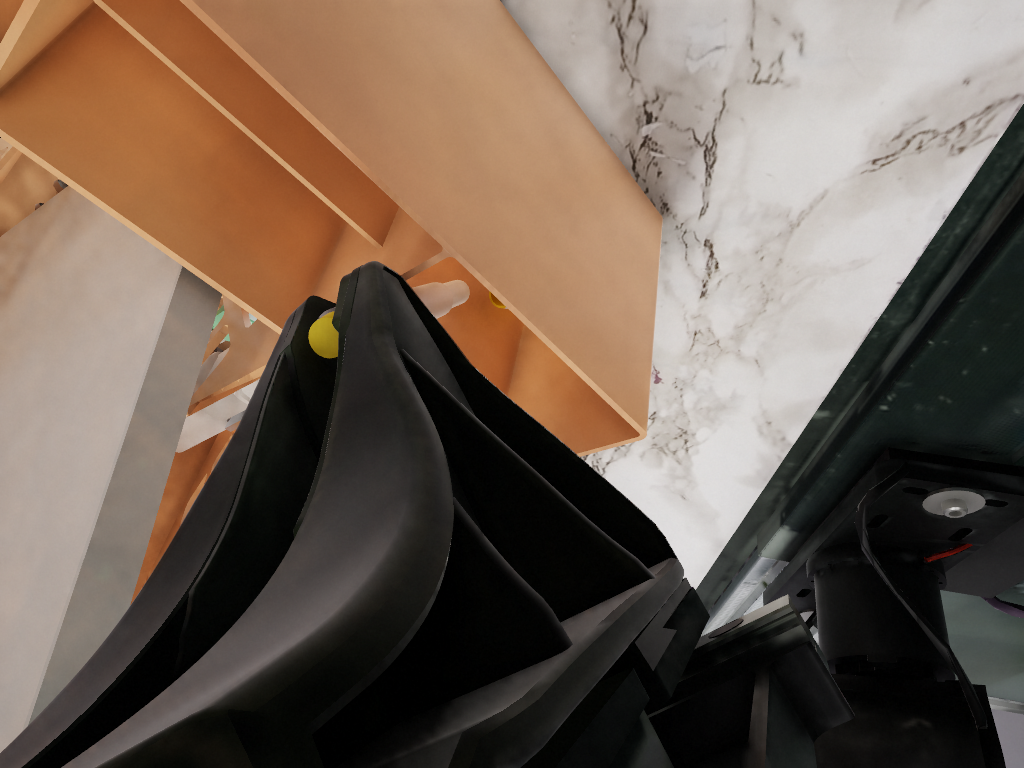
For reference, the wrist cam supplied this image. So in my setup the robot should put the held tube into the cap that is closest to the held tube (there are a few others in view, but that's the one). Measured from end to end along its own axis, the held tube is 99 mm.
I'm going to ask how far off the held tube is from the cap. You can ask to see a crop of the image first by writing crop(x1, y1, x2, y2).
crop(400, 180, 580, 360)
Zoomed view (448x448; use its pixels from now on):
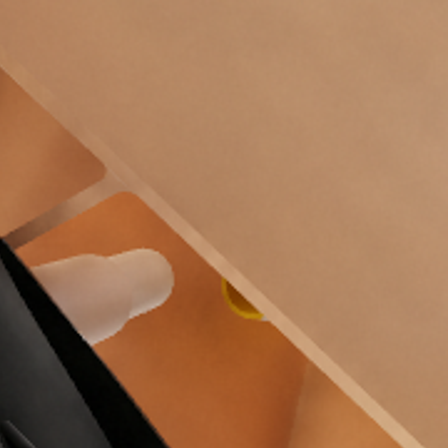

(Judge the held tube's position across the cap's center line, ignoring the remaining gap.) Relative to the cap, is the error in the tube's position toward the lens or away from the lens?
Away from the lens

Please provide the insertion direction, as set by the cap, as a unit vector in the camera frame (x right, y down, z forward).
[0.41, -0.12, 0.90]

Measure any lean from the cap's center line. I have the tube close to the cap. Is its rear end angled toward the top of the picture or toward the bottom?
Bottom

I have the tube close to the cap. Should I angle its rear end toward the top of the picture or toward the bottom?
Top

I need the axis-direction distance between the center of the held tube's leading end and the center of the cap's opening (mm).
25.1

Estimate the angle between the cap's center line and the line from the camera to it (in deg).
25

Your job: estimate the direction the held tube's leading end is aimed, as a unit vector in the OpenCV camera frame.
[0.15, -0.21, 0.97]

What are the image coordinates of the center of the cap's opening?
(252, 283)

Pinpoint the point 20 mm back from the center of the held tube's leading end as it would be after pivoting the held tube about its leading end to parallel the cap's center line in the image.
(59, 278)

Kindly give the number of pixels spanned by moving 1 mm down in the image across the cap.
7.3

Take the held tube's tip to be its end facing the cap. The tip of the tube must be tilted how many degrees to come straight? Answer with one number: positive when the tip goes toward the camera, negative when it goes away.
+16°

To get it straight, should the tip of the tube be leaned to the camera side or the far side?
Lean it 16° to the camera side.

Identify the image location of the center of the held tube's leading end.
(144, 278)
